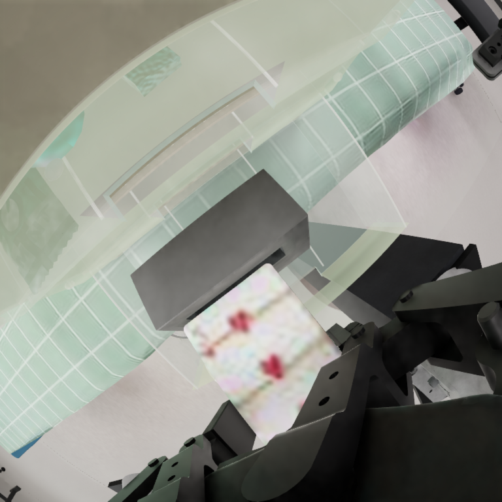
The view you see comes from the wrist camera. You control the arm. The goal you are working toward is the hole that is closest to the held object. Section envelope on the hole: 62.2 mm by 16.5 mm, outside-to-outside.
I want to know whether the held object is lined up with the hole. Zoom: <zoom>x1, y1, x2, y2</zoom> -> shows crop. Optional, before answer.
<zoom>120, 180, 370, 430</zoom>
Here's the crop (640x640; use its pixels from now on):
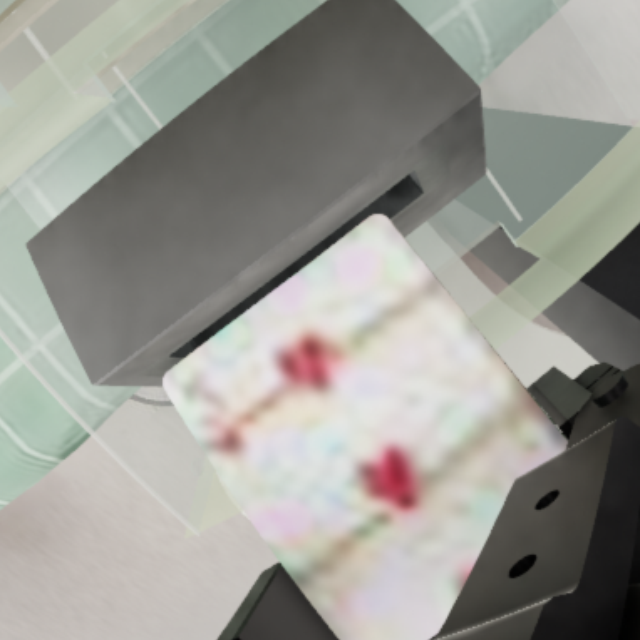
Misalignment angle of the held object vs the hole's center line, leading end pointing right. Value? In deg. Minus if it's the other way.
-1
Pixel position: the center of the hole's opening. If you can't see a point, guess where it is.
[299, 273]
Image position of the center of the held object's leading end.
[272, 300]
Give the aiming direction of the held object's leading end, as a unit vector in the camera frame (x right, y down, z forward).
[-0.58, -0.73, 0.36]
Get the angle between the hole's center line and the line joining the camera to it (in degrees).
73°
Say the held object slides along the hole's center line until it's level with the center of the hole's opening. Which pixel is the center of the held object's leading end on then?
[268, 294]
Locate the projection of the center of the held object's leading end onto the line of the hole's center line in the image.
[303, 279]
